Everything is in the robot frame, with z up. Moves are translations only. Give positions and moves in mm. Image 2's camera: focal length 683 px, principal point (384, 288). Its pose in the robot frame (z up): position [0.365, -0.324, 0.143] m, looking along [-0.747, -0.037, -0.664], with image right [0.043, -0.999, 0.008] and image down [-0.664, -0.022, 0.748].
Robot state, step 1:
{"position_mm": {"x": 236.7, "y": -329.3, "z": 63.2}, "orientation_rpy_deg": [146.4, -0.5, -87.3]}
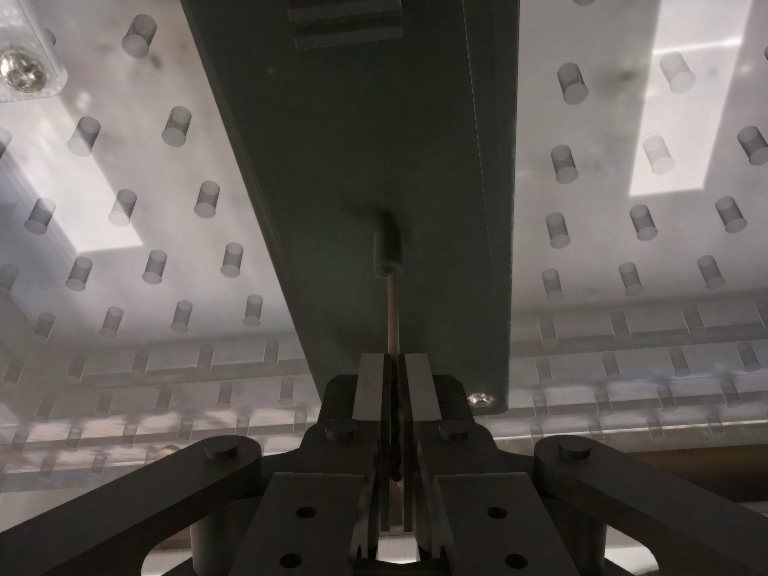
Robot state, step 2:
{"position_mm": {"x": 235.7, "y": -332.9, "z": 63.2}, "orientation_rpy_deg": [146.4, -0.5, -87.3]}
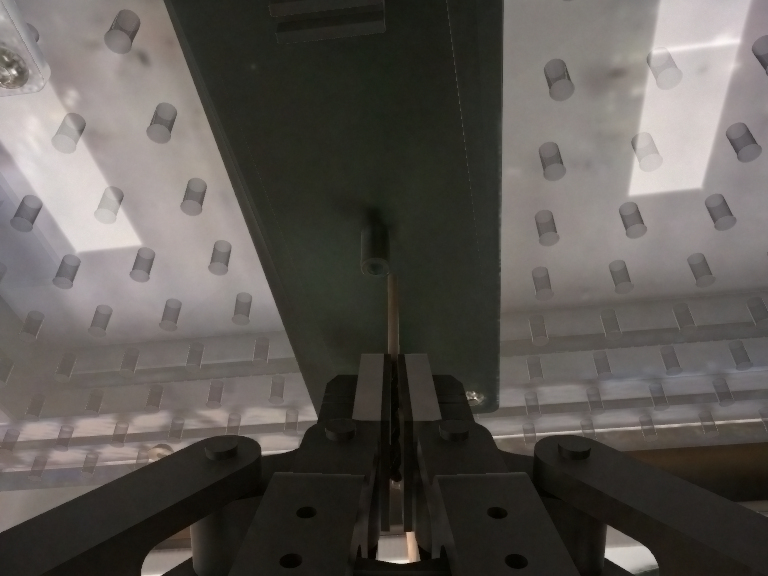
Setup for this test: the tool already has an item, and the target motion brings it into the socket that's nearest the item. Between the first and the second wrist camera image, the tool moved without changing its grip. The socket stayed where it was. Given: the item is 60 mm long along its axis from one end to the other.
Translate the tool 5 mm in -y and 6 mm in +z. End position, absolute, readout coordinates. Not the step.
{"x": 235.7, "y": -337.9, "z": 69.2}
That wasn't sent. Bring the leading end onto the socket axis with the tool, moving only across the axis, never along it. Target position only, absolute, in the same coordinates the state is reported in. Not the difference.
{"x": 231.1, "y": -328.7, "z": 63.2}
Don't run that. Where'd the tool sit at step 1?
{"x": 236.7, "y": -329.3, "z": 63.2}
